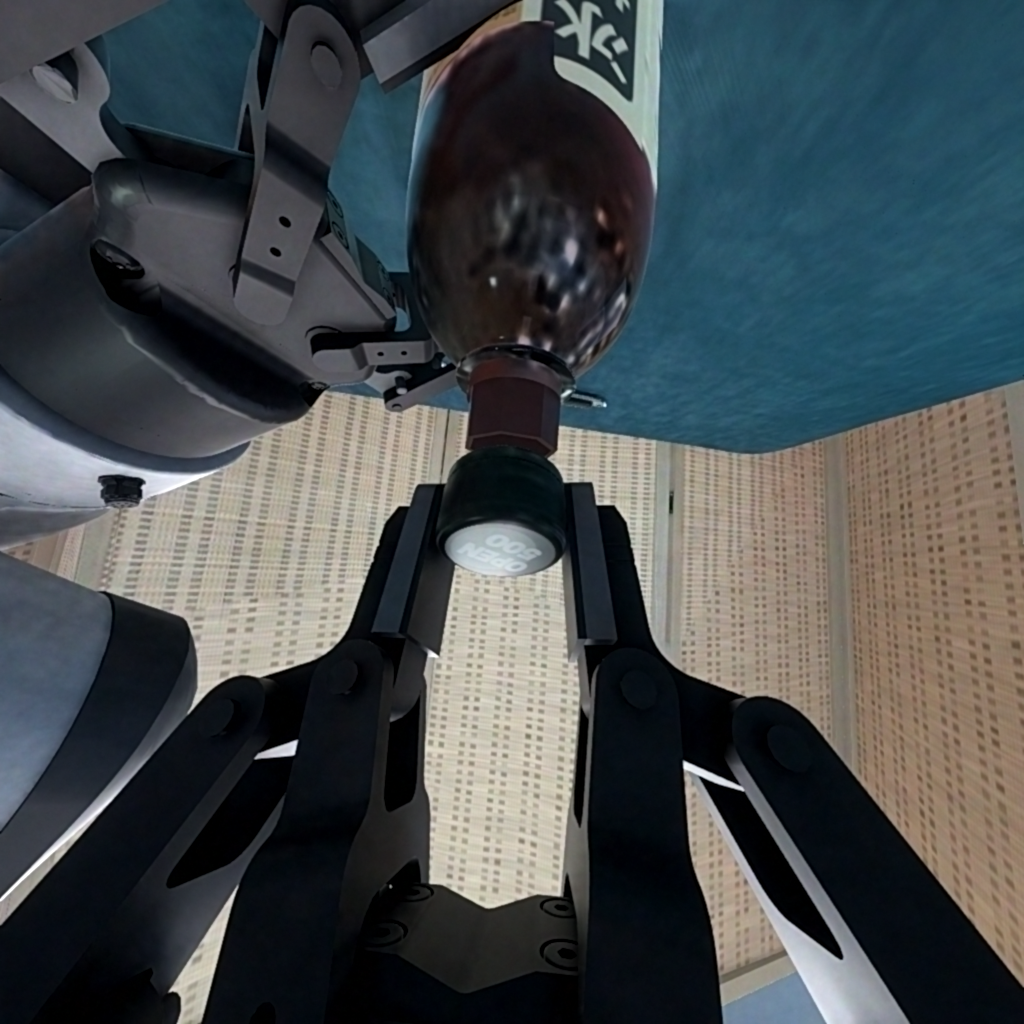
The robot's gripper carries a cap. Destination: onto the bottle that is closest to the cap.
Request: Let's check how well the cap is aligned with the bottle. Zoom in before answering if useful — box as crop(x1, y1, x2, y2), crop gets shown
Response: crop(380, 370, 610, 600)
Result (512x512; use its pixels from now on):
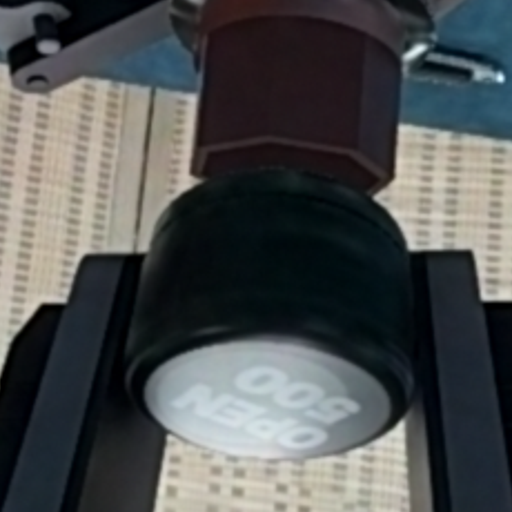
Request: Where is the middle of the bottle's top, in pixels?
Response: [289, 177]
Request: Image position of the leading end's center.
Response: [279, 261]
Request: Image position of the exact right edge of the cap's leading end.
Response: [407, 271]
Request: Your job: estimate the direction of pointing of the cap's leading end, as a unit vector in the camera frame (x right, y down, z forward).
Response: [0.05, -0.82, 0.57]
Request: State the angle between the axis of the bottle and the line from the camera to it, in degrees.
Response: 71°
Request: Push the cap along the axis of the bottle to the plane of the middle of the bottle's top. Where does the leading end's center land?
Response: [287, 176]
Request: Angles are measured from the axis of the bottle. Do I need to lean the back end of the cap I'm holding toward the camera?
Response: No.
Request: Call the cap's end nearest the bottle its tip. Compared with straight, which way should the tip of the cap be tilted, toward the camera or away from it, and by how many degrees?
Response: Toward the camera, 27°
